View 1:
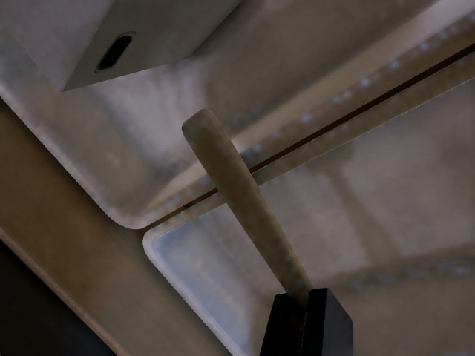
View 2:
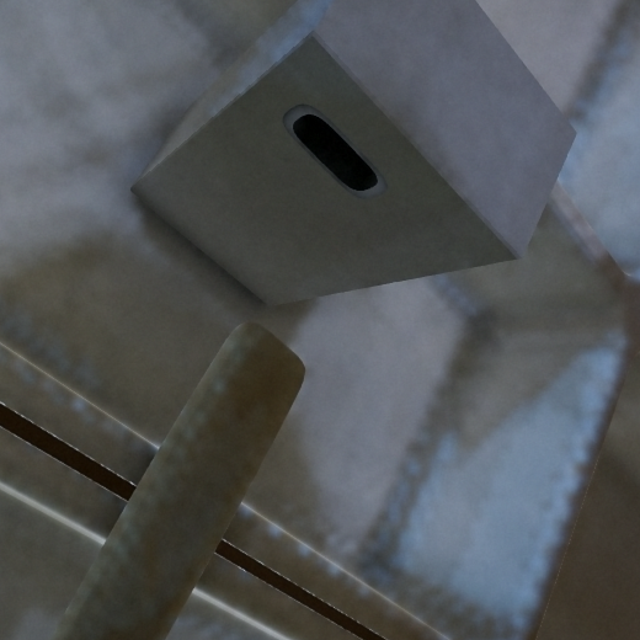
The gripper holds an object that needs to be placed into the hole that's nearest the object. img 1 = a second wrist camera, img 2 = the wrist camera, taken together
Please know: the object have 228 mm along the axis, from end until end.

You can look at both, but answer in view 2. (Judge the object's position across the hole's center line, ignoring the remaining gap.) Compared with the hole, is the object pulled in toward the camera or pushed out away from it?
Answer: Pushed out

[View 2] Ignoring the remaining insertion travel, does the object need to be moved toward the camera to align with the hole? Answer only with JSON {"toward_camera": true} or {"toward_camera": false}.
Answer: {"toward_camera": true}

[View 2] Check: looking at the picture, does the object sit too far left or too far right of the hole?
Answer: Too far right

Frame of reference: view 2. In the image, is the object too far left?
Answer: No

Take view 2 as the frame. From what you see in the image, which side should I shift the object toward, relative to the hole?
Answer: The left

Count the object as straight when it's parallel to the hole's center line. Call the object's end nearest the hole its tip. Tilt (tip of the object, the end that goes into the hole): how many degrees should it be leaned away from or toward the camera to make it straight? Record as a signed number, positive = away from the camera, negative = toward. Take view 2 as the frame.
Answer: -5°

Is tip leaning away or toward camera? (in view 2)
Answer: away
